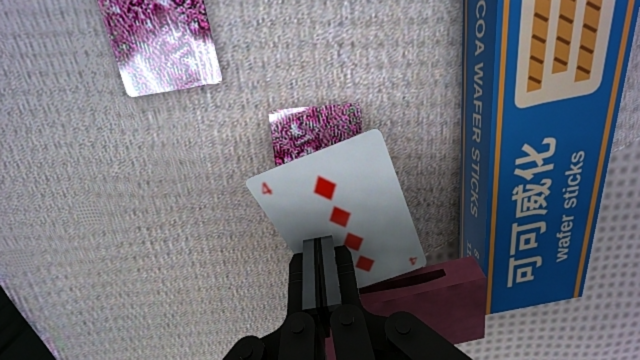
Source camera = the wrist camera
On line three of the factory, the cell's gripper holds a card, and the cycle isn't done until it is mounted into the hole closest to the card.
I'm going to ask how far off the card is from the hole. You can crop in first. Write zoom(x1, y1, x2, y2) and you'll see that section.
zoom(260, 90, 500, 330)
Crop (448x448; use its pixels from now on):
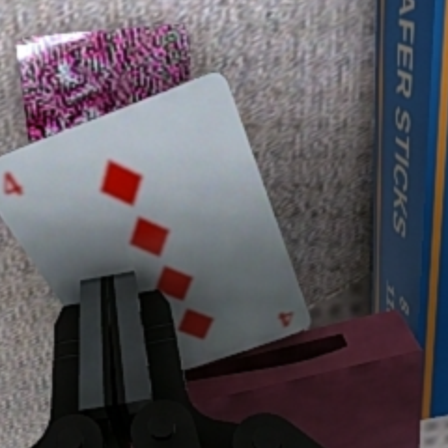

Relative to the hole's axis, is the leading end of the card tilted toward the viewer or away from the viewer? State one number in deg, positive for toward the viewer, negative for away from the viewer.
0.1

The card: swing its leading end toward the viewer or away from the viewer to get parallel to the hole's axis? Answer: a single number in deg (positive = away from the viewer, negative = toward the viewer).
0.1

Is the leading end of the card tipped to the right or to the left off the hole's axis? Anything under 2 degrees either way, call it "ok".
right

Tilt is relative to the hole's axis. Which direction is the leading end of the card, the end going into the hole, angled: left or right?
right

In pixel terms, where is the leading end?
(215, 359)

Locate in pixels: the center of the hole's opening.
(239, 366)

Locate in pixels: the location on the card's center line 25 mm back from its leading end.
(187, 305)

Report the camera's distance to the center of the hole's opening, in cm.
19.1 cm

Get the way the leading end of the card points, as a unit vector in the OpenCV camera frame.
[0.39, 0.73, 0.56]

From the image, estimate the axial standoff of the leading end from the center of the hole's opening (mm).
5.3

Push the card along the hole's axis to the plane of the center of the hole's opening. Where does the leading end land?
(219, 370)

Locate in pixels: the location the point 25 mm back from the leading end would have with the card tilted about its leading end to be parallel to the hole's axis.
(199, 301)

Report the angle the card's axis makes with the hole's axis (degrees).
7.5
